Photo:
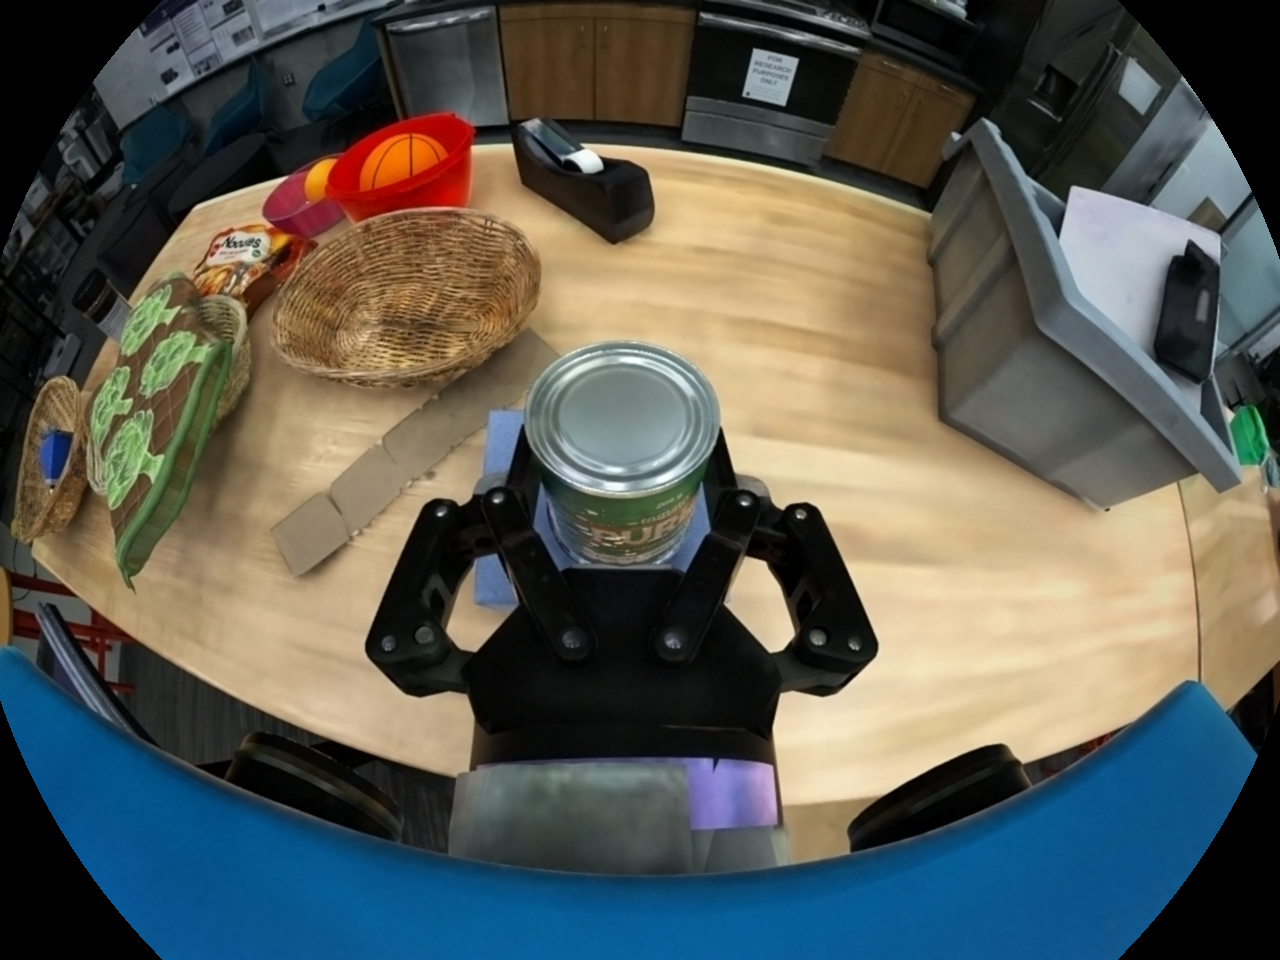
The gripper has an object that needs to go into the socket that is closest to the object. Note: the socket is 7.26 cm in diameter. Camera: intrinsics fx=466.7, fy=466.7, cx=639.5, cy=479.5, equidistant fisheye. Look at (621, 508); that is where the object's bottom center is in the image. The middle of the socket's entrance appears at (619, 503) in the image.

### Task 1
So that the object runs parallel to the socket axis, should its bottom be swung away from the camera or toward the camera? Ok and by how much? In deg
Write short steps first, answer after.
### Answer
If it were straight, the object would be seen about 17° from end-on
It's seen about 27° from end-on
Its top leans 27 - 17 = 10° away from the camera, so its bottom points toward the camera
Final answer: Away, 10°
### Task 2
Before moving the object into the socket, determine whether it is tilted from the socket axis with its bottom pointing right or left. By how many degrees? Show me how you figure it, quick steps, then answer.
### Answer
Bottom at (621, 508)
50 mm back along its center line: (622, 449)
If it were straight, that would be at (623, 469)
The difference has a component of 2.5 px left
At about 2.63 px/mm, that's 2.5 / 2.63 = 1.0 mm
Its top leans asin(1.0 / 50) = 1° that way, so its bottom points right
Final answer: Right, 1°
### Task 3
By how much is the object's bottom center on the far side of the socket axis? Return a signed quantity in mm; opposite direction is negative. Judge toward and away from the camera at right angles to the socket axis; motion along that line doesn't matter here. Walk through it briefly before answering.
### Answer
Bottom at (621, 508), socket at (619, 503)
Gap along the axis ≈ 6.5 mm
Pushed straight in, it lands at (621, 512)
Its miss has a component of 9.4 px toward the camera
Scale that way ≈ 1.94 px/mm
Offset = 9.4 / 1.94 = 4.8 mm
Final answer: -4.8
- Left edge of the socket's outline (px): (546, 499)
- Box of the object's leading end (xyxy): [551, 450, 691, 575]
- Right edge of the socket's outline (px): (692, 506)
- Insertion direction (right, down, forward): [-0.05, 0.35, 0.93]
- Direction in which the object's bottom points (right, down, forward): [-0.04, 0.51, 0.86]
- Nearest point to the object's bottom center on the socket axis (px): (620, 499)
